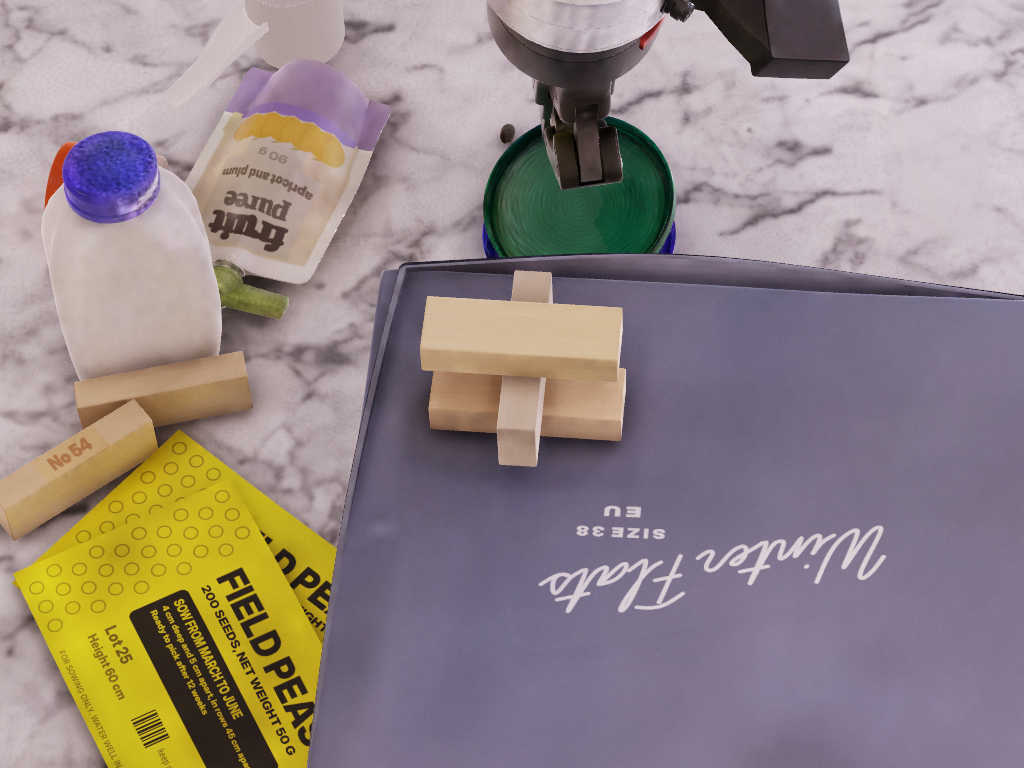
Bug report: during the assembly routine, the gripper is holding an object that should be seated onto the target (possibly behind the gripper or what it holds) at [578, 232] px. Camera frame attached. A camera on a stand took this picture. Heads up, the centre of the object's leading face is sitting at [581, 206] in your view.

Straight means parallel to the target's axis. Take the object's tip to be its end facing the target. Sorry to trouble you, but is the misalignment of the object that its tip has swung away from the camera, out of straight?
Yes

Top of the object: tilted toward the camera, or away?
Toward

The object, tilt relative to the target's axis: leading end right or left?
right

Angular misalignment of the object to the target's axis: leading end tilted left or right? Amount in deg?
13.0° right
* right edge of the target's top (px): [676, 230]
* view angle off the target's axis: 37.6°
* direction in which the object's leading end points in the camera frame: [0.25, 0.33, 0.91]
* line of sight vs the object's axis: 26.7°
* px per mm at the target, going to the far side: 1.7
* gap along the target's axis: 0.0191 m
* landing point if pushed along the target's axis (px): [581, 232]
